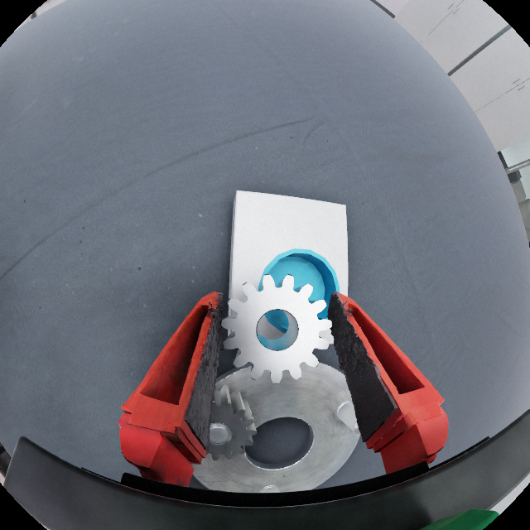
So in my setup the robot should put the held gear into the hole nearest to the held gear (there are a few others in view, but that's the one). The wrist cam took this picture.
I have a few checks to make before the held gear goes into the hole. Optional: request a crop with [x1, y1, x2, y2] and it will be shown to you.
[160, 230, 390, 460]
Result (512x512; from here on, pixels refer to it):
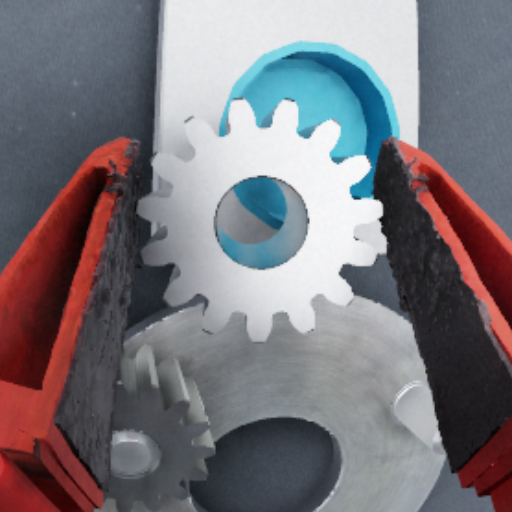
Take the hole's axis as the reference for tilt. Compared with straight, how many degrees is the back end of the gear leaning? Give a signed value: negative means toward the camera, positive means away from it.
-11°
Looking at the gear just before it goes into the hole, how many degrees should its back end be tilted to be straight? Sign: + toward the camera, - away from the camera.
-11°
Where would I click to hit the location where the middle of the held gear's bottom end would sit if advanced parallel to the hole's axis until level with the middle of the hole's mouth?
(232, 198)
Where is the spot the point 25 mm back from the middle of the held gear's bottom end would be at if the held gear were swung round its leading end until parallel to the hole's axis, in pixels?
(288, 230)
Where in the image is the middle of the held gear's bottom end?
(251, 208)
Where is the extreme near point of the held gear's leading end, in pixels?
(154, 184)
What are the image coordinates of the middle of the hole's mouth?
(315, 138)
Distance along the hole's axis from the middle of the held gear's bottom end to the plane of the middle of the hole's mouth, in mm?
18.1 mm
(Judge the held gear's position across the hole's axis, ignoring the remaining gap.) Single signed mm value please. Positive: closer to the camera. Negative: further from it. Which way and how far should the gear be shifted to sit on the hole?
-17.4
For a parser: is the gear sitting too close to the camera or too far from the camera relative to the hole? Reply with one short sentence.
It is too close to the camera.
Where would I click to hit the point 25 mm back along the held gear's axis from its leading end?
(261, 222)
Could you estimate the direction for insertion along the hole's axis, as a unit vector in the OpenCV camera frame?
[-0.22, 0.10, 0.97]
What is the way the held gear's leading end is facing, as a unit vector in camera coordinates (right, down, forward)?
[-0.04, 0.15, 0.99]
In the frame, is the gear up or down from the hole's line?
It's down from the line in the frame.
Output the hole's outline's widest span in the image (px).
174 px
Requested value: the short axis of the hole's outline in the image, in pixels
161 px
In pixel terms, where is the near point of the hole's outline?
(231, 116)
